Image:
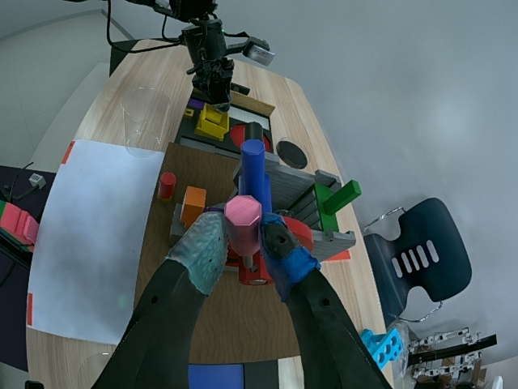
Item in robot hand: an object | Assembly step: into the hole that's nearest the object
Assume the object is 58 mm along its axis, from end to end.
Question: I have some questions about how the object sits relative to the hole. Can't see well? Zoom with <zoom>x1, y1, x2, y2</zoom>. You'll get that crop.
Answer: <zoom>180, 220, 280, 320</zoom>
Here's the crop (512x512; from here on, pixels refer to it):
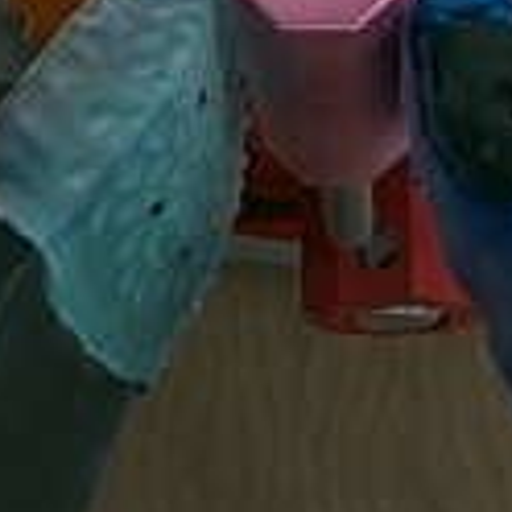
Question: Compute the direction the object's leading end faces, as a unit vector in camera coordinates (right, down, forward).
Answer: [-0.01, 0.59, 0.81]
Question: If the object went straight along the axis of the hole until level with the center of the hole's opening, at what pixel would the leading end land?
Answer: (375, 258)
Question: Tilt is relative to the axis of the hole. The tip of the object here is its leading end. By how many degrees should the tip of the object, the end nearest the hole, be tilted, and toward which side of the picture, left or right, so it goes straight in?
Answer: 12° to the right
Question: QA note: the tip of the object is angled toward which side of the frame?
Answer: Left
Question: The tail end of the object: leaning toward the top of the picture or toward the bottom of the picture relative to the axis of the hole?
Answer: Up
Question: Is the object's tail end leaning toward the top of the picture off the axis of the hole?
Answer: Yes
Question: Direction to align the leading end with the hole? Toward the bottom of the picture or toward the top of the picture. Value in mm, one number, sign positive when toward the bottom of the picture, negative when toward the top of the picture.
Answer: -2
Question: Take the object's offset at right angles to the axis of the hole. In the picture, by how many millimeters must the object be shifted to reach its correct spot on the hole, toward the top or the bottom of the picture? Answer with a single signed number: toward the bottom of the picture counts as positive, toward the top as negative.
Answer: -2 mm
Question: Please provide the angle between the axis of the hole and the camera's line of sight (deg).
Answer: 20
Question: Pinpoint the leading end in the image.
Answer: (350, 231)
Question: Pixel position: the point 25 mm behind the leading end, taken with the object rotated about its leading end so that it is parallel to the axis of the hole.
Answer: (281, 157)
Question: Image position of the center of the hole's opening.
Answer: (374, 246)
